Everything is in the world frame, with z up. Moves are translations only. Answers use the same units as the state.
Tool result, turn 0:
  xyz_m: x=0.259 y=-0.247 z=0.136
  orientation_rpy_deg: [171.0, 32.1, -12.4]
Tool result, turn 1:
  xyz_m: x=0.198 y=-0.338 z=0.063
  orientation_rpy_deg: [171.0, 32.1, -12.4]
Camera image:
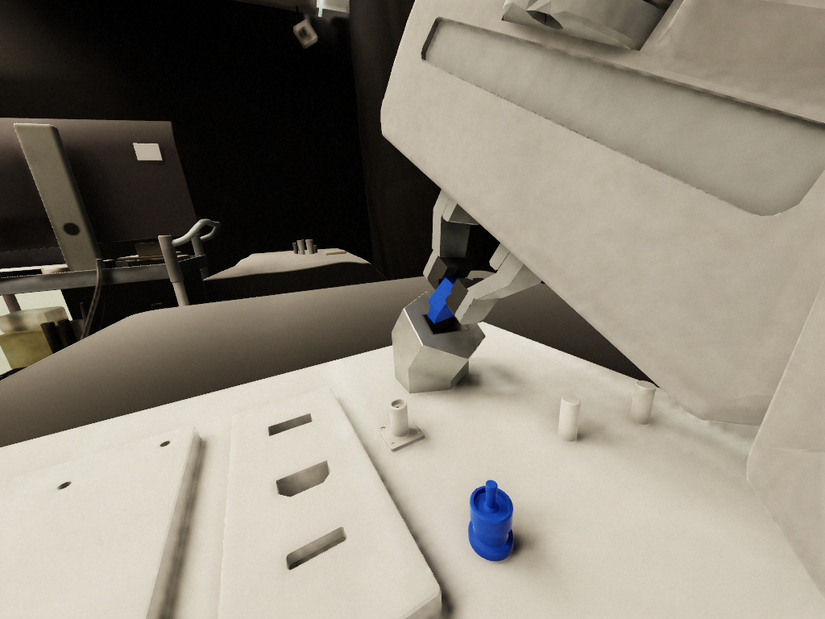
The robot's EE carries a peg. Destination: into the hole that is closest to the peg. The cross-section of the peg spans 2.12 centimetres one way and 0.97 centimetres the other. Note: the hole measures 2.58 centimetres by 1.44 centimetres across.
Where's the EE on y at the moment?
-0.338
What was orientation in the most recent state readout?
[171.0, 32.1, -12.4]
